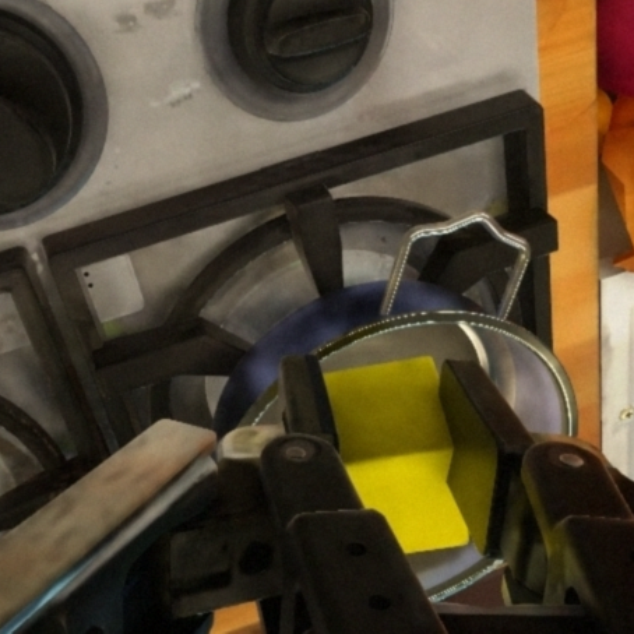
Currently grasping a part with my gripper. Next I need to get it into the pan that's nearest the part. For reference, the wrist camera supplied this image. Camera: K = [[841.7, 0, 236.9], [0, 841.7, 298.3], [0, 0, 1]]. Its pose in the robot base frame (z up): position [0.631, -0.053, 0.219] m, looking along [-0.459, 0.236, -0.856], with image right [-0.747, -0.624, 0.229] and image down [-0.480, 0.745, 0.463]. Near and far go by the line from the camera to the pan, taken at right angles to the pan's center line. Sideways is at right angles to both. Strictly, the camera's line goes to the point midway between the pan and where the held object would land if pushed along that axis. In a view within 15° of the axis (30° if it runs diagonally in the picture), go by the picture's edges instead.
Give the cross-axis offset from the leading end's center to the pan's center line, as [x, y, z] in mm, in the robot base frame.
[-30.4, 14.1, 0.0]

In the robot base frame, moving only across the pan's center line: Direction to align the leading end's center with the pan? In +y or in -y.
+y

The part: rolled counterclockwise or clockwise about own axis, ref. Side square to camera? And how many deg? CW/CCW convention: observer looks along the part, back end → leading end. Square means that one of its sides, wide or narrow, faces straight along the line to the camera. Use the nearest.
2° clockwise

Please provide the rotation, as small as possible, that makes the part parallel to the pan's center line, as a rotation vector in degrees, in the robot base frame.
[13, -6, 0]

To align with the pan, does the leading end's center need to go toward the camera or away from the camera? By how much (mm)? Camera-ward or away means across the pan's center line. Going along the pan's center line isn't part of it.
33.4 mm away

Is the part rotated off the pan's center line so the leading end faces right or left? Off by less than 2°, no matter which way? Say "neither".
Right

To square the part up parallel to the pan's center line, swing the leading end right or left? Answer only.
Left

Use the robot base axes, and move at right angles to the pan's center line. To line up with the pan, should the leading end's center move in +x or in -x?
-x

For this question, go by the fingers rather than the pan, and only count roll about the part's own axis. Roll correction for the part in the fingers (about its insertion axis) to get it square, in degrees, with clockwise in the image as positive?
14°
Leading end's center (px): (372, 413)
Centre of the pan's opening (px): (402, 481)
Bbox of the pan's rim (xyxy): [228, 324, 566, 611]
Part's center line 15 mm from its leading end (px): (382, 461)
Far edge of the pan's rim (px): (463, 579)
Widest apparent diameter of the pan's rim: 363 px
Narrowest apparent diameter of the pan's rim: 257 px
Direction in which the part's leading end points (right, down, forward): [-0.01, -0.57, 0.82]
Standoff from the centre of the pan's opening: 9.1 mm
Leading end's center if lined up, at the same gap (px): (417, 505)
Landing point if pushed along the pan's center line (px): (358, 391)
